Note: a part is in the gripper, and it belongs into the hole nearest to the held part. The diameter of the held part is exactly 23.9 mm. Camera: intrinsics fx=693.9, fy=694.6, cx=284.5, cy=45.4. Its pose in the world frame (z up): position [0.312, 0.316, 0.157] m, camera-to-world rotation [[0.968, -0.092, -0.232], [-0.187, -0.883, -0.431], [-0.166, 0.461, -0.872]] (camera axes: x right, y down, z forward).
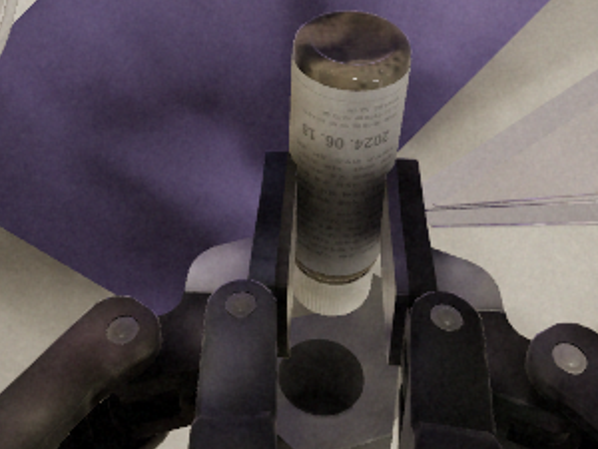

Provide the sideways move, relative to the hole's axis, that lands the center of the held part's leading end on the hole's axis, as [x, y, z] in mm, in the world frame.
[-0.3, 0.1, 0.4]
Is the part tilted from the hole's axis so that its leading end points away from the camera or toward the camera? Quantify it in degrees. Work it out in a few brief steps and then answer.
If it were straight, the part would be seen about 43° from end-on
It's seen about 36° from end-on
Its back end leans 43 - 36 = 7° toward the camera, so its leading end points away from the camera
So: 7° away
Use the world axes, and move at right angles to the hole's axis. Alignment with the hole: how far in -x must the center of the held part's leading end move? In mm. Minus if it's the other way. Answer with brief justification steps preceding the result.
Move right ≈ -0.4 mm, along [0.97, -0.22, -0.05]
Move away from the camera ≈ -0.4 mm, along [-0.05, 0.01, -1.00]
x: -0.4 × 0.97 + -0.4 × -0.05 = -0.4 mm
So: +0.4
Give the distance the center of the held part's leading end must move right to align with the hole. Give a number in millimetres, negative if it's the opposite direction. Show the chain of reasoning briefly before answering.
Leading end at [330, 281], hole at [321, 375]
Gap along the axis ≈ 36.9 mm
Pushed straight in, it lands at [322, 374]
Its miss has a component of 1.3 px right
Scale that way ≈ 3.49 px/mm
Offset = 1.3 / 3.49 = 0.4 mm
So: -0.4
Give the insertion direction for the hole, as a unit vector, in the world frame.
[-0.22, -0.98, 0.00]
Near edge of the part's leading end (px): [327, 317]
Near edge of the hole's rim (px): [317, 415]
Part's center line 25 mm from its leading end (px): [336, 217]
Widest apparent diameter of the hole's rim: 87 px
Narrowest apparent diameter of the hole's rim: 76 px
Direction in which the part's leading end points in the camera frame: [-0.02, 0.82, 0.58]
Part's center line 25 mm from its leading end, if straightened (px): [336, 208]
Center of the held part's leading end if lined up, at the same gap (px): [328, 282]
